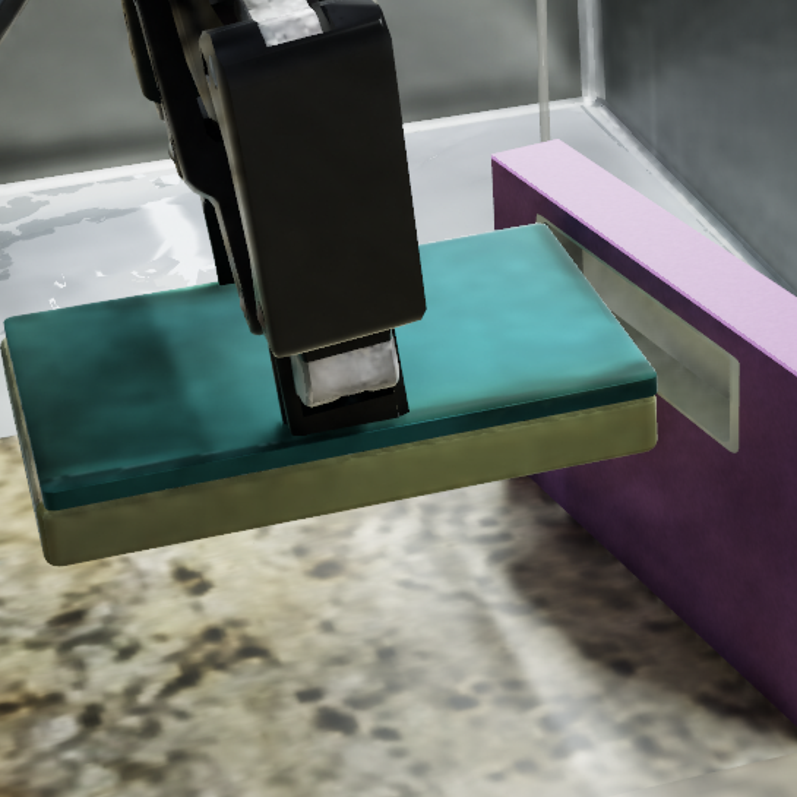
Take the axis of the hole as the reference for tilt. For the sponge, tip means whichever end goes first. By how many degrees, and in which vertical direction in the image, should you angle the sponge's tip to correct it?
4° up

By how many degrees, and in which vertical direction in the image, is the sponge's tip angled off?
4° down

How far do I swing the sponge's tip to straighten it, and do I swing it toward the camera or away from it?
10°, away from the camera

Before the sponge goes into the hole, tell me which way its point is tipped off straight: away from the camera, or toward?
Toward

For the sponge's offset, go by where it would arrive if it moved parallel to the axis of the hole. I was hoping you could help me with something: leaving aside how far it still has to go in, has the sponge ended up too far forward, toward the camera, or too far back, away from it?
forward

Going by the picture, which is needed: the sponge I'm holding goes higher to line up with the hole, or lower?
lower
